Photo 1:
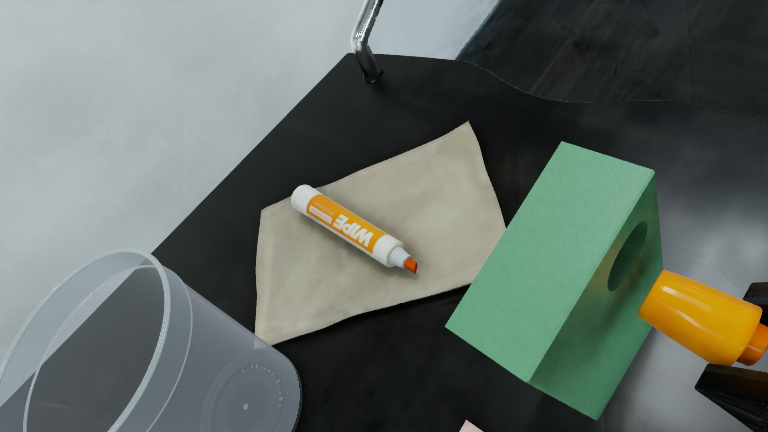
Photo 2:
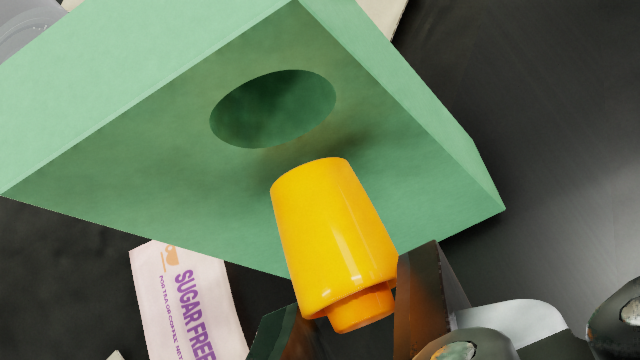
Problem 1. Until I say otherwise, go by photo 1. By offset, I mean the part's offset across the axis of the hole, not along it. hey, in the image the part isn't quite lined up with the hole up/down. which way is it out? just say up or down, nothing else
down
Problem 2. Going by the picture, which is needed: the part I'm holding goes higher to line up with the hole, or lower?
higher
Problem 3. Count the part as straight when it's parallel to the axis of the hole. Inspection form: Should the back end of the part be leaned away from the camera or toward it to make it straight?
The back end should be leaned 8° toward the camera.
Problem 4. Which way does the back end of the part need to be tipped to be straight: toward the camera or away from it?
The back end needs to be tipped toward the camera.
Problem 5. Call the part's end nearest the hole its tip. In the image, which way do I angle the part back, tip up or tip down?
Tip down
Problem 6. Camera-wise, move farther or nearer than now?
Nearer
